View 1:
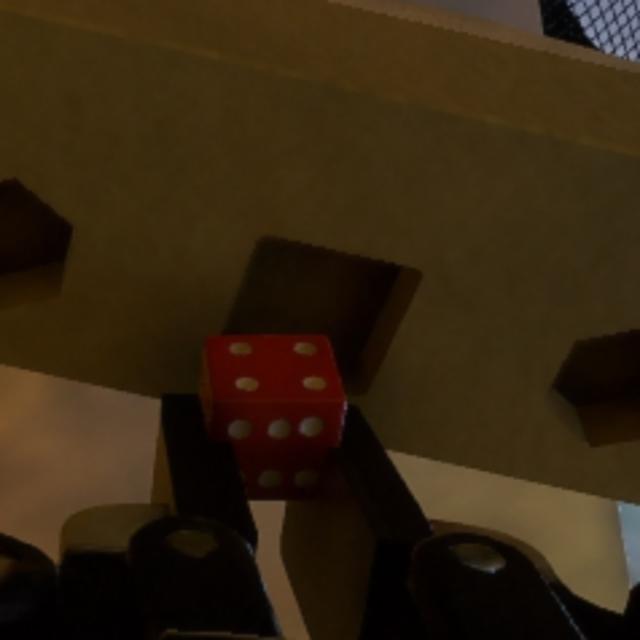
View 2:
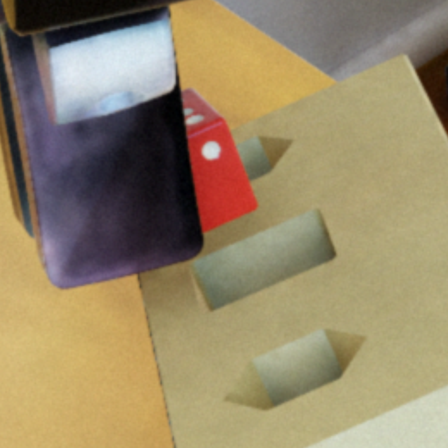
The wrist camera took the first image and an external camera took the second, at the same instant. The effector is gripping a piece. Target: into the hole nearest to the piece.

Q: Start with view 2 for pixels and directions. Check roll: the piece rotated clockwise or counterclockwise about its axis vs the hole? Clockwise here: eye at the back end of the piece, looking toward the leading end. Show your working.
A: Across its leading end, its midline runs from [150, 234] to [243, 191]
Matched to the hole, that would run from [147, 230] to [245, 195]
So it's rolled about 12° counterclockwise
Answer: counterclockwise
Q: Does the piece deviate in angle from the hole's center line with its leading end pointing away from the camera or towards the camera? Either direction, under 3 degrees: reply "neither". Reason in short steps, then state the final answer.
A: If it were straight, the piece would be seen about 70° from end-on
It's seen about 65° from end-on
Its back end leans 70 - 65 = 5° towards the camera, so its leading end points away from the camera
Answer: away
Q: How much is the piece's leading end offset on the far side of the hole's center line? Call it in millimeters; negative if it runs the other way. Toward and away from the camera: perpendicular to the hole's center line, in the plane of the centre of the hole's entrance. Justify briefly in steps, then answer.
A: View 2: leading end at [196, 213], hole at [261, 260]
View 1: leading end at [259, 382], hole at [314, 318]
Let g be the gap along the axis, d the offset away from view 2's camera, and s the offset to the right in view 2
s ≈ -5.3 mm
In view 2 it looks 9.6 mm out along the axis: 0.93 g + 0.36 d = 9.6
In view 1 it looks -7.3 mm across the axis (right is positive): -0.94 d + 0.35 s = -7.3
Solving: g = 8.1 mm, d = 5.8 mm
Answer: 5.8
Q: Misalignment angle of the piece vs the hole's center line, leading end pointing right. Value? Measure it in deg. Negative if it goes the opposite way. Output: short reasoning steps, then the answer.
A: Leading end at [196, 213]
10 mm back along its center line: [173, 150]
If it were straight, that would be at [167, 150]
The difference has a component of 5.6 px right
At about 7.39 px/mm, that's 5.6 / 7.39 = 0.8 mm
Its back end leans asin(0.8 / 10) = 5° that way, so its leading end points left
Answer: -5
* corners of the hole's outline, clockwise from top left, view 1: [256, 232], [425, 270], [368, 399], [210, 364]
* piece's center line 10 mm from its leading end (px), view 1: [271, 430]
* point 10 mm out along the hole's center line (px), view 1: [319, 365]
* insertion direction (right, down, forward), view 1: [0.10, -0.59, 0.80]
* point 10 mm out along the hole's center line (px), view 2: [232, 197]
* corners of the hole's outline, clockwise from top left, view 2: [188, 263], [318, 206], [337, 257], [201, 317]
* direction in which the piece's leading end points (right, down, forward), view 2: [0.29, 0.82, 0.49]
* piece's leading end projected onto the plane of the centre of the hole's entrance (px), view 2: [220, 263]
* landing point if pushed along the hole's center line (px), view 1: [257, 345]
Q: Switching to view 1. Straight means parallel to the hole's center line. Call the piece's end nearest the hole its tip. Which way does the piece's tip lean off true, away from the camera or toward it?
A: Away
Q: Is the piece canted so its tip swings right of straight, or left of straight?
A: Left
